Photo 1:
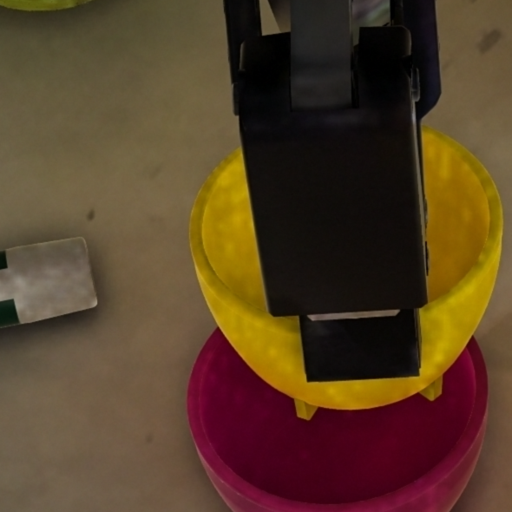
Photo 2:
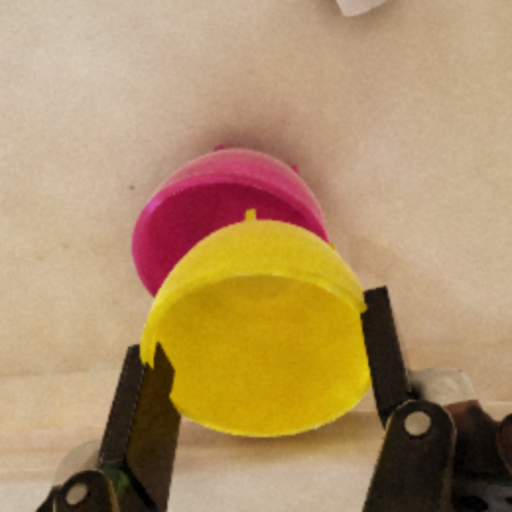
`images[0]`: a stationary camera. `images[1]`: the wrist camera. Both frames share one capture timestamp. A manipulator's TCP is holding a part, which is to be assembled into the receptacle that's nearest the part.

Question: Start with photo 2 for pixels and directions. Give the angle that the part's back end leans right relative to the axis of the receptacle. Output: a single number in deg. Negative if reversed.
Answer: 5
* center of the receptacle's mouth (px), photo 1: [336, 388]
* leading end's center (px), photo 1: [354, 342]
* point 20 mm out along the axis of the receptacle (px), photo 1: [327, 325]
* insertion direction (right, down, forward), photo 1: [0.10, 0.63, 0.77]
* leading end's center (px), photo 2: [263, 272]
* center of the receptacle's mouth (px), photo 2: [230, 262]
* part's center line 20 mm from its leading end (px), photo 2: [262, 320]
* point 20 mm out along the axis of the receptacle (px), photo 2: [219, 308]
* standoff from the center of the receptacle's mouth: 2.4 mm
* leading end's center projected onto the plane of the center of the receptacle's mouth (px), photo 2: [264, 267]
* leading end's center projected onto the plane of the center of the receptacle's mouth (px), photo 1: [355, 349]
